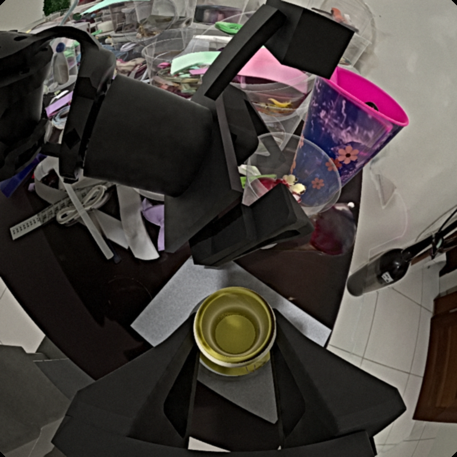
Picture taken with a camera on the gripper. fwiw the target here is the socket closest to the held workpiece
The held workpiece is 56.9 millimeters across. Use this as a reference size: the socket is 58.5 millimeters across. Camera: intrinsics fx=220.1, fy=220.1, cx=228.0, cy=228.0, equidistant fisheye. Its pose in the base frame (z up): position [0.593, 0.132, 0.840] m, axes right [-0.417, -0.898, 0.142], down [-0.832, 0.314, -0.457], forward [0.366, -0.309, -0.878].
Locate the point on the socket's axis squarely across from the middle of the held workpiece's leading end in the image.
(234, 335)
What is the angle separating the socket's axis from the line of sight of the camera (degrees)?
9 degrees
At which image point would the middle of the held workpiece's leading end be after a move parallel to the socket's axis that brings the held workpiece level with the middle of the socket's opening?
(233, 334)
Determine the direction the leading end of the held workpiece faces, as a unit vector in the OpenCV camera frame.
[0.04, 0.52, 0.85]
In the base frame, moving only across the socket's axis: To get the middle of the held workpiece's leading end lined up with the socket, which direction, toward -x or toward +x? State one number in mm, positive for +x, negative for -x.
-1
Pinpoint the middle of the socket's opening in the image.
(233, 335)
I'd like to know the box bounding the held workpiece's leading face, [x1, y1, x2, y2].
[193, 294, 277, 375]
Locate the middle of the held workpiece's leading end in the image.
(235, 334)
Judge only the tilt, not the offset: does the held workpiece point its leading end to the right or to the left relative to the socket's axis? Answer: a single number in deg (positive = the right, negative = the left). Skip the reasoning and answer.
10
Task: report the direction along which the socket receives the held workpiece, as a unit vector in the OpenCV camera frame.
[-0.14, 0.46, 0.88]
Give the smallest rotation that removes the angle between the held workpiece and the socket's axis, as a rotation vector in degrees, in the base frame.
[8, -8, 0]
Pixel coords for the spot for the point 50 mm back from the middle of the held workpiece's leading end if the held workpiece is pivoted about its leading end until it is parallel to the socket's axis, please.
(254, 334)
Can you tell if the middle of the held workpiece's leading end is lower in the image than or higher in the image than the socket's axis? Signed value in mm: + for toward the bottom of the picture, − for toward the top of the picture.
-1
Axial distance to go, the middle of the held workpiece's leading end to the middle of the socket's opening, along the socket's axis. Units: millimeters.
Can't tell exactly from nearly end-on: probably 0 to 12 mm. A look from the side would settle it.
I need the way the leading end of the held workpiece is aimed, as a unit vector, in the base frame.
[-0.14, -0.14, -0.98]
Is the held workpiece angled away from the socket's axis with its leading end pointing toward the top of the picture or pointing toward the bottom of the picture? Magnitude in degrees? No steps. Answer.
Down, 4 degrees
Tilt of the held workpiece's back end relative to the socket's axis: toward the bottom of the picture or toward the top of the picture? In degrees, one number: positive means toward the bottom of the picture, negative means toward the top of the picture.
-4
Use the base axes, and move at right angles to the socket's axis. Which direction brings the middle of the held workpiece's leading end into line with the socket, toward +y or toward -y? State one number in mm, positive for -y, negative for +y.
-1
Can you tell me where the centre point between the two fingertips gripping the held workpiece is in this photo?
(234, 320)
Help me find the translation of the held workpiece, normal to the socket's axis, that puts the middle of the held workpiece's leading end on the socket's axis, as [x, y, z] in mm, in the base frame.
[-0.7, 0.9, 0.0]
